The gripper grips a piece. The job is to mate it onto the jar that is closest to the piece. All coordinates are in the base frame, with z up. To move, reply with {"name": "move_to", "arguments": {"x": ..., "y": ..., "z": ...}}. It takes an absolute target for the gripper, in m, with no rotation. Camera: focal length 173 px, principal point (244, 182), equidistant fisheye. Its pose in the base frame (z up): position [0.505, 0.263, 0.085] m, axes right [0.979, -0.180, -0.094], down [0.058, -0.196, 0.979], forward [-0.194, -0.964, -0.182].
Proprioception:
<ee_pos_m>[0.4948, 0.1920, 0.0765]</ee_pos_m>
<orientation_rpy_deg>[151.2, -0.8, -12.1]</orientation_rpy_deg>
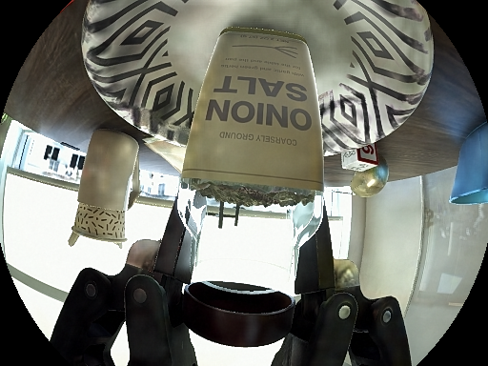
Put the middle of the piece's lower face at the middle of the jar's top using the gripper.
{"name": "move_to", "arguments": {"x": 0.4954, "y": 0.1950, "z": 0.0654}}

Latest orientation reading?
[151.2, -0.8, -12.1]

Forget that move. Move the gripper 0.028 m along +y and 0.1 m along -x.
{"name": "move_to", "arguments": {"x": 0.3948, "y": 0.2200, "z": 0.0765}}
